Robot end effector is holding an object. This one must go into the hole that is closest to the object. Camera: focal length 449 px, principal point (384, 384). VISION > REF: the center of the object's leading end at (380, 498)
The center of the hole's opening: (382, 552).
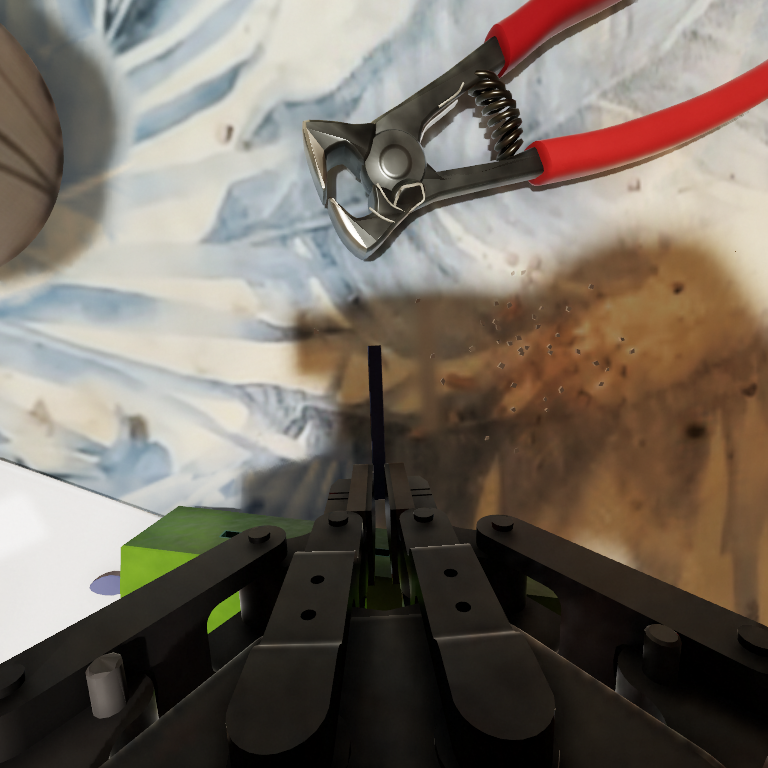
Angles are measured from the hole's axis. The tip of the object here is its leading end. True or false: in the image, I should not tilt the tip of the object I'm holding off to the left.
False
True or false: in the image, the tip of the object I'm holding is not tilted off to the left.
True
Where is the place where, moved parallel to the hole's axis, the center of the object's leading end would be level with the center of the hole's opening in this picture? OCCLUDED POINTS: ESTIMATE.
(376, 552)
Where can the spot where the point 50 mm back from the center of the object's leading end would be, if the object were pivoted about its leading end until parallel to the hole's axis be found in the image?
(391, 352)
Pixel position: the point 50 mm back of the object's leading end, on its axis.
(374, 351)
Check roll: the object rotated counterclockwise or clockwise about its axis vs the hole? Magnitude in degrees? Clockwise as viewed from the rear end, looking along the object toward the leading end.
Hard to tell from this view: somewhere between 5.0 degrees clockwise and 31.0 degrees counterclockwise. I'd look again from closer, or from another side.
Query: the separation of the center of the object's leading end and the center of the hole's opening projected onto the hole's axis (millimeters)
19.6 mm
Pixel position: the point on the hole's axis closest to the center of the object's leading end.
(386, 498)
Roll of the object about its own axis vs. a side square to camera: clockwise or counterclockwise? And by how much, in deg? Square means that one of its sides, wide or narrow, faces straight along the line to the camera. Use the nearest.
Hard to tell from this view: somewhere between 25.0 degrees clockwise and 12.0 degrees counterclockwise. A closer look or another angle would help.
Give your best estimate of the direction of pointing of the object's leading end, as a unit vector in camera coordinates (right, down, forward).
[0.04, 1.00, 0.07]
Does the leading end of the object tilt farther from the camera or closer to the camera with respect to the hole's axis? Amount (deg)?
Closer, 2.6 degrees
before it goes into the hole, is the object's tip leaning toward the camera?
yes
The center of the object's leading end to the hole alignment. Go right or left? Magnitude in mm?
Right, 2.1 mm
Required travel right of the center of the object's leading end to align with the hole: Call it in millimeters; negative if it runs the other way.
2.1
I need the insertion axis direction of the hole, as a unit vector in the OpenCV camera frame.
[-0.07, 0.99, 0.12]
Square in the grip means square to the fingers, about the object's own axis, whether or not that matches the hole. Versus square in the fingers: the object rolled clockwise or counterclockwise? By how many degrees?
Can't tell exactly from this view: somewhere between 1.0 degrees clockwise and 35.0 degrees counterclockwise. I'd look again from closer, or from another side.
